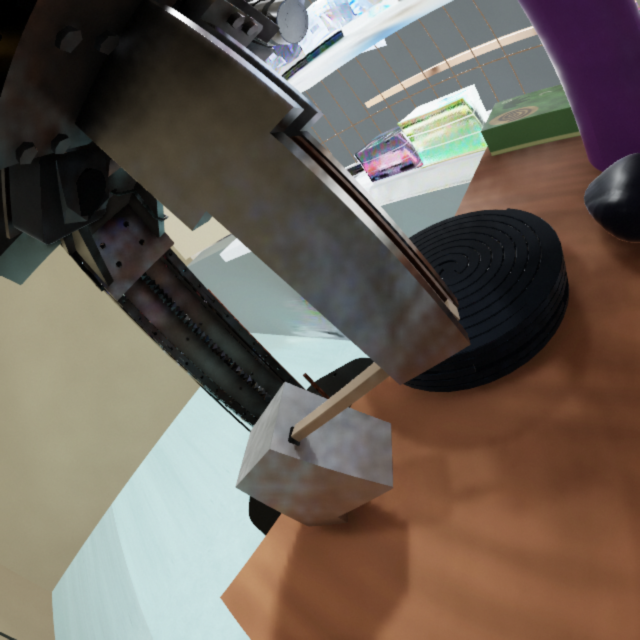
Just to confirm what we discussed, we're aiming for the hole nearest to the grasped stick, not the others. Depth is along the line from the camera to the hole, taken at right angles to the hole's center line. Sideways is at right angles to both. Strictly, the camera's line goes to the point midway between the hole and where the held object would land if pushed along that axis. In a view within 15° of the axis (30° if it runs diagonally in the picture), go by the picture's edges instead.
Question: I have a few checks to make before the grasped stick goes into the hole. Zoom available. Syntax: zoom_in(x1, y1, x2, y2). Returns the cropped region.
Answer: zoom_in(260, 380, 360, 480)
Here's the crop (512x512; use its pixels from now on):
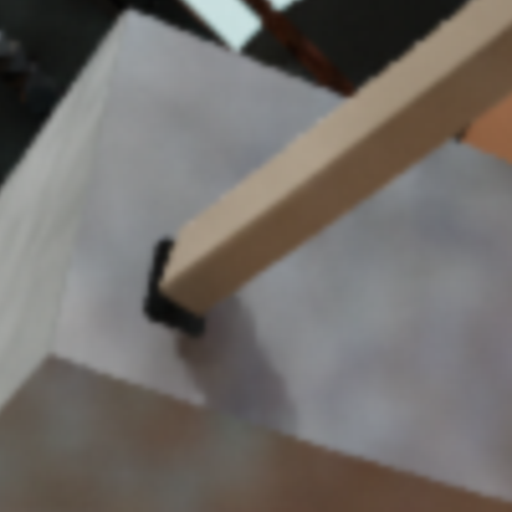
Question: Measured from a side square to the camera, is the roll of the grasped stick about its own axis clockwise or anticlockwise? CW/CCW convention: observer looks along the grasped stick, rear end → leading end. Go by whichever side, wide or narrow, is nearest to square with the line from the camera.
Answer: Anticlockwise
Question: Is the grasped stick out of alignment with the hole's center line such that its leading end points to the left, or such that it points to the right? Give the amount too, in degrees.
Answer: 7 degrees left
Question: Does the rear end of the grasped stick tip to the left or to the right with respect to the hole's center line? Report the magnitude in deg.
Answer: 7 degrees right
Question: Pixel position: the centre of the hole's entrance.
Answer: [180, 286]
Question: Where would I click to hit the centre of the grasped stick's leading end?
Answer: [191, 271]
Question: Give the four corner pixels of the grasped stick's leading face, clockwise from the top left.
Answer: [181, 224], [223, 251], [201, 318], [157, 291]
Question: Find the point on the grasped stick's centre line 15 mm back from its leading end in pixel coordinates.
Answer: [349, 154]
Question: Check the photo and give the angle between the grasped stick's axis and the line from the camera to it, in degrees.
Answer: 41
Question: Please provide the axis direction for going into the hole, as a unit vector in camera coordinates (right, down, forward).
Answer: [-0.46, 0.68, 0.57]
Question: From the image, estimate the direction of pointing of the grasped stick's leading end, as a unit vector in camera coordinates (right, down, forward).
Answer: [-0.58, 0.61, 0.54]
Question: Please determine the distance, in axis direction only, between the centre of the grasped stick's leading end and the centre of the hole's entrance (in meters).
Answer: 0.0005
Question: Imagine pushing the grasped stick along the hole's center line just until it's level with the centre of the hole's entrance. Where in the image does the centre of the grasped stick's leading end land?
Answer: [187, 275]
